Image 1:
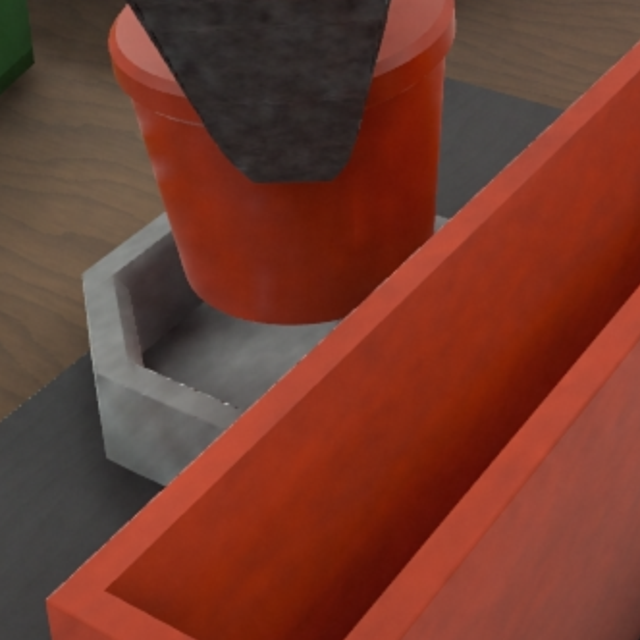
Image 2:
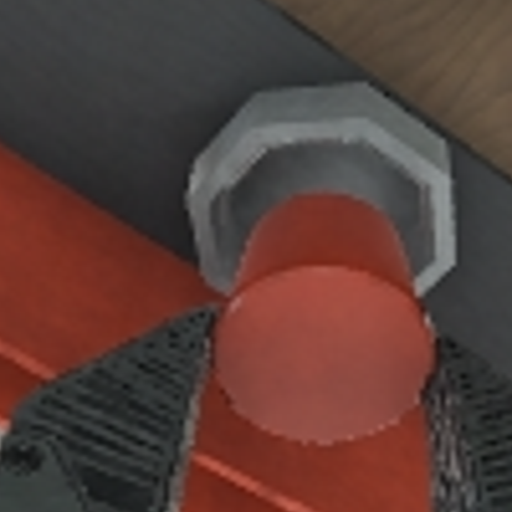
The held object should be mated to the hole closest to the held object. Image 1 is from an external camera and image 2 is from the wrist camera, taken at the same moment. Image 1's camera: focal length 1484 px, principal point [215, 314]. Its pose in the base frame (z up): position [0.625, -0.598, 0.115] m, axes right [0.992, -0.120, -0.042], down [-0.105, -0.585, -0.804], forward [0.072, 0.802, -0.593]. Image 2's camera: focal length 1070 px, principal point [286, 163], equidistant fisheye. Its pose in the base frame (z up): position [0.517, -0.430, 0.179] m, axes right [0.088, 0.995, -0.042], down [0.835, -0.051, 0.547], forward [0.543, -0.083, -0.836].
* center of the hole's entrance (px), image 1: [294, 293]
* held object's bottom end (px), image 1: [307, 250]
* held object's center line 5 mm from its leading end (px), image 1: [303, 218]
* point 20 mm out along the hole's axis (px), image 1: [293, 161]
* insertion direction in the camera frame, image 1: [0.04, 0.80, 0.59]
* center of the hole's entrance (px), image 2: [324, 233]
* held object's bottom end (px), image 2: [324, 259]
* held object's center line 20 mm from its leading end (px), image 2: [323, 317]
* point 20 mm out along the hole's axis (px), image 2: [322, 296]
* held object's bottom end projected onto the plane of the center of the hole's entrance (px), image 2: [325, 240]
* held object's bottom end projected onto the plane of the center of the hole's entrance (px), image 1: [307, 291]
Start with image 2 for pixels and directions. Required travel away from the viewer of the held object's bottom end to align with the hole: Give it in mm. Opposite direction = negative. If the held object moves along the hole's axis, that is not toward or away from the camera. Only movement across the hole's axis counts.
-2
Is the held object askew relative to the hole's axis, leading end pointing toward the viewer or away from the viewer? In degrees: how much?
5° away
